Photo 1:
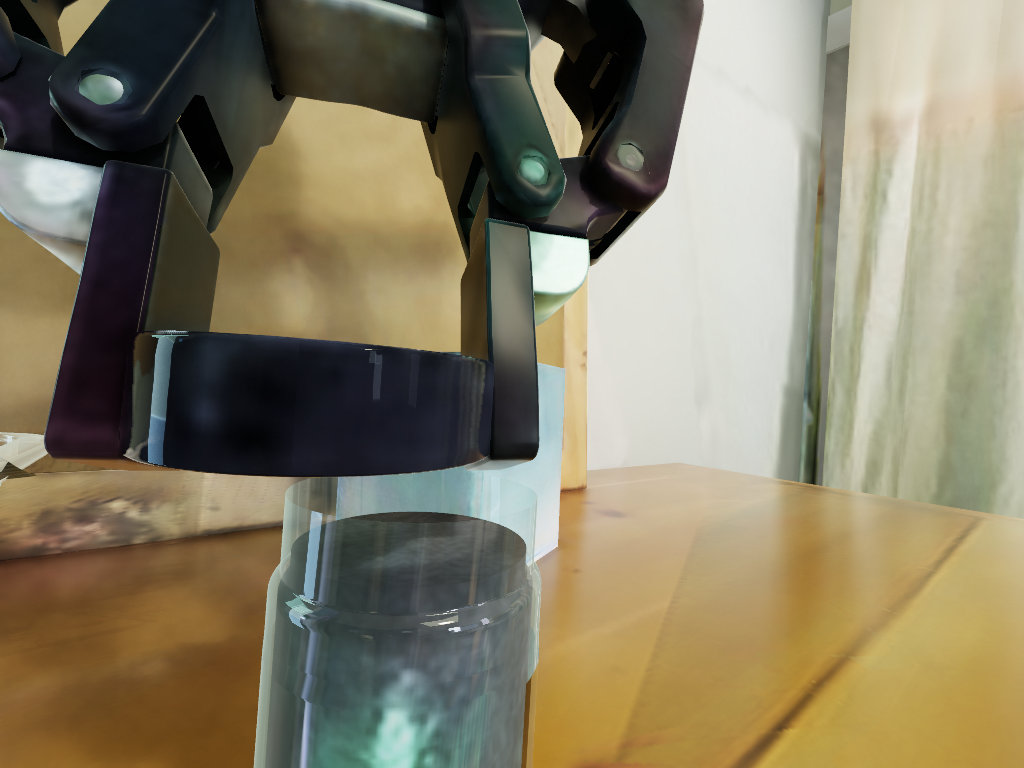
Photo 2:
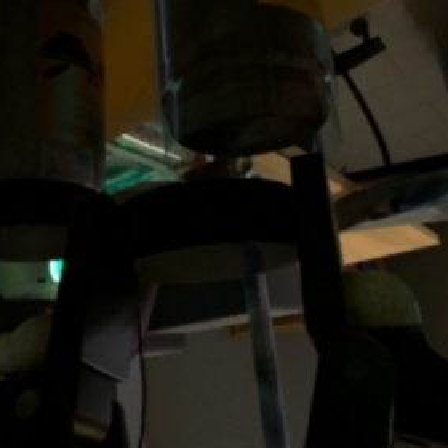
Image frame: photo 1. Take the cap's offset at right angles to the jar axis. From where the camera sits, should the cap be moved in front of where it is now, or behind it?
behind

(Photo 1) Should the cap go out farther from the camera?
Yes

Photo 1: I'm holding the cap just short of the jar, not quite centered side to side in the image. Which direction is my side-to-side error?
Leftward.
